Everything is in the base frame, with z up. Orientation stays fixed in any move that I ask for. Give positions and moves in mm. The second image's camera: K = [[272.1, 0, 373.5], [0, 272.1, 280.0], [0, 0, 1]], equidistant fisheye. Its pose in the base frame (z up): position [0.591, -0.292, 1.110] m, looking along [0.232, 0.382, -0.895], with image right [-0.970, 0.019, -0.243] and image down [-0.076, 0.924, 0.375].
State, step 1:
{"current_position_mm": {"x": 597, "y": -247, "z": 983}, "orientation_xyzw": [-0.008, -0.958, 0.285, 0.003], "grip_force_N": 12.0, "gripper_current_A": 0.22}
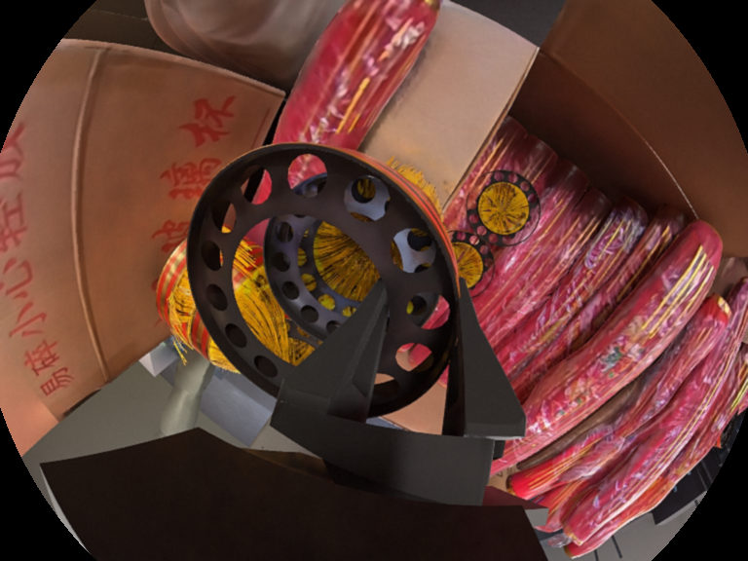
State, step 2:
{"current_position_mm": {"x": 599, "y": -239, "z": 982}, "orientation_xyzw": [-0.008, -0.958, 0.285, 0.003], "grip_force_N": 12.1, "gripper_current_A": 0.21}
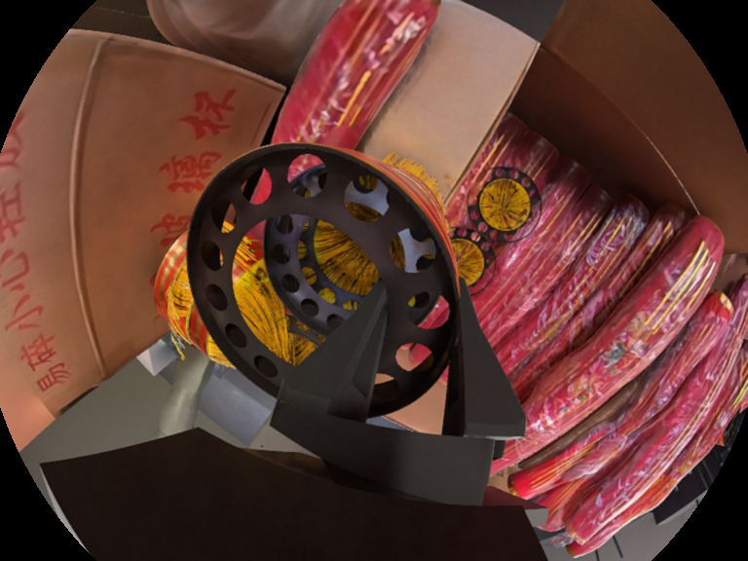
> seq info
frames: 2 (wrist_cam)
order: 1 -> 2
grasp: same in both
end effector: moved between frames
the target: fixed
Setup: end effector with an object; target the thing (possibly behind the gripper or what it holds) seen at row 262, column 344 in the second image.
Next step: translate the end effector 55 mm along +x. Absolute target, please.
{"x": 654, "y": -239, "z": 982}

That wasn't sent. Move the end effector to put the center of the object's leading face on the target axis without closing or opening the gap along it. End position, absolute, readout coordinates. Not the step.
{"x": 604, "y": -234, "z": 982}
